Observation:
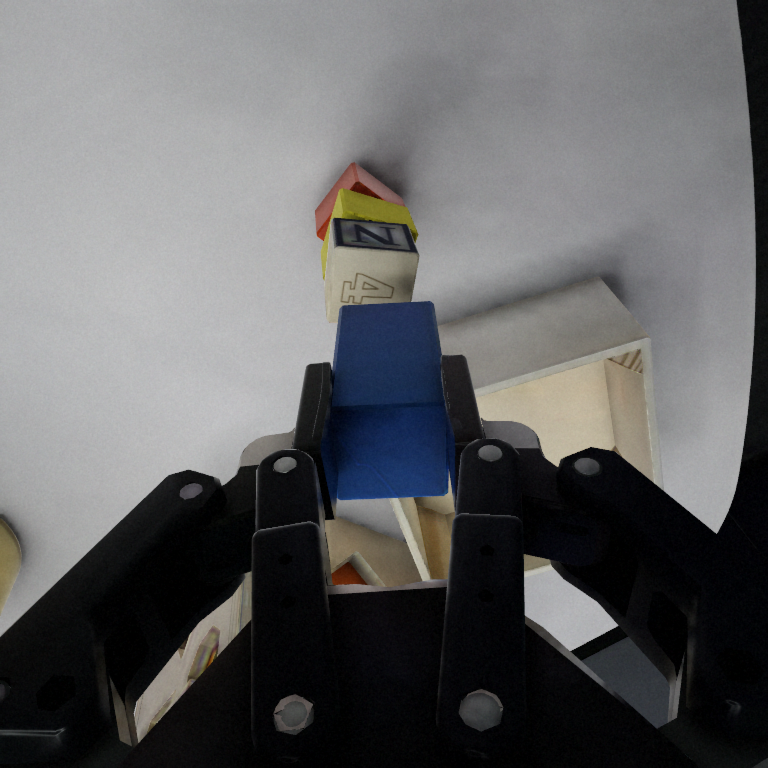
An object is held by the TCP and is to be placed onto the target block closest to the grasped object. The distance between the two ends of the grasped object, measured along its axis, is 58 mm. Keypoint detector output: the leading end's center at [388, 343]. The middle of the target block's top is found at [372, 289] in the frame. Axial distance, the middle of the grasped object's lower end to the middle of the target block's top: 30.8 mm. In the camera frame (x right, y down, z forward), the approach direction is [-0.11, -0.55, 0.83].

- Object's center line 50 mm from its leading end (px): [389, 435]
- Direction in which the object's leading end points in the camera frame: [0.00, -0.52, 0.85]
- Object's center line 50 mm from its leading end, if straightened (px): [409, 440]
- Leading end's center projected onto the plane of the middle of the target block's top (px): [378, 300]
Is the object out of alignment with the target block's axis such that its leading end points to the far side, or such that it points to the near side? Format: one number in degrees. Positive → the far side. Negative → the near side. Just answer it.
3
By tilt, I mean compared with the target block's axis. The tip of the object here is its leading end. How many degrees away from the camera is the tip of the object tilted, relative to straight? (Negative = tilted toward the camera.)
3°
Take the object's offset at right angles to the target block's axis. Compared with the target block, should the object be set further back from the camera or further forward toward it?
Further forward
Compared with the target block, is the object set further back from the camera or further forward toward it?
Further back
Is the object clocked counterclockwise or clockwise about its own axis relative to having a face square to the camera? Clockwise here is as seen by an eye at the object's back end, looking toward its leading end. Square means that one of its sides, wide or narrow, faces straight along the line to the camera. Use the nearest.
Counterclockwise
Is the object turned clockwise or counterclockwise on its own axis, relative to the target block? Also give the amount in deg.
Counterclockwise, 11 degrees
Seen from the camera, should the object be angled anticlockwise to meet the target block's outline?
No
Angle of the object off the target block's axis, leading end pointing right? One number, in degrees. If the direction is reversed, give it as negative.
5
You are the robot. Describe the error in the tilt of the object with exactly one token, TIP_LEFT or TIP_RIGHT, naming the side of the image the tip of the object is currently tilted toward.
TIP_RIGHT
